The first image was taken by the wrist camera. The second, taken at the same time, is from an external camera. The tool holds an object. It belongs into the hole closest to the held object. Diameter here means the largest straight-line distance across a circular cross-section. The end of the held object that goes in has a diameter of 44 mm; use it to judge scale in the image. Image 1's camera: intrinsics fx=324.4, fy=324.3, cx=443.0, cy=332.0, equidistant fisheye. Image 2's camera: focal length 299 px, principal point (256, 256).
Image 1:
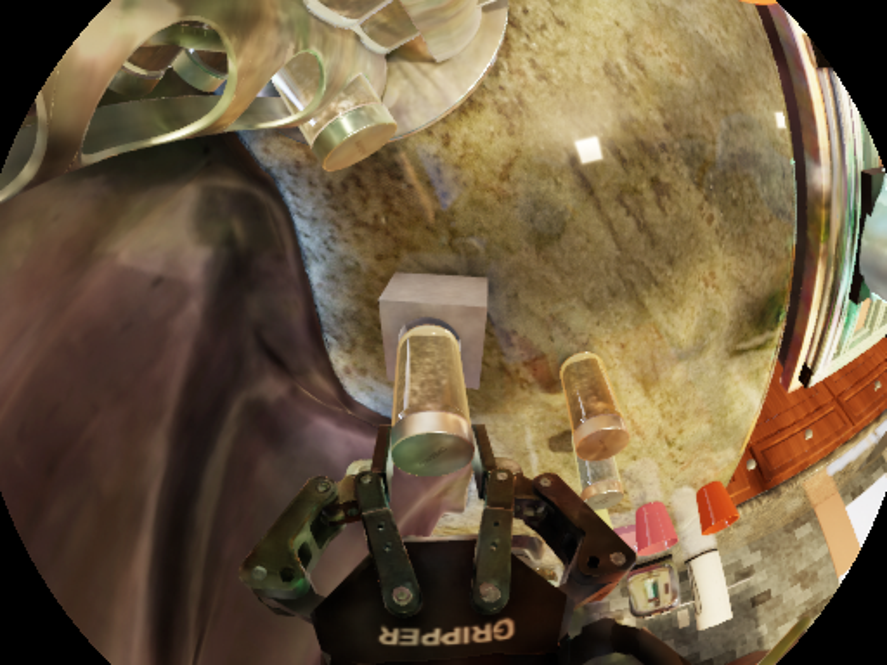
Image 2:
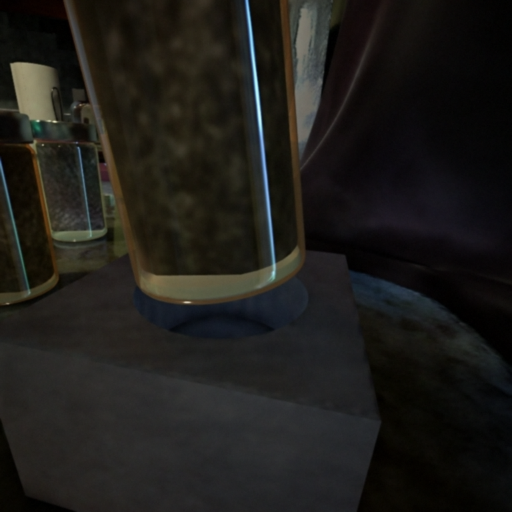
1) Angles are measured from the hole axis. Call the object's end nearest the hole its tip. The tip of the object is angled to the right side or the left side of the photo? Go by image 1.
It is angled to the left side.

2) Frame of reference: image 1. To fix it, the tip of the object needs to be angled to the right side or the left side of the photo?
It needs to be angled to the right side.
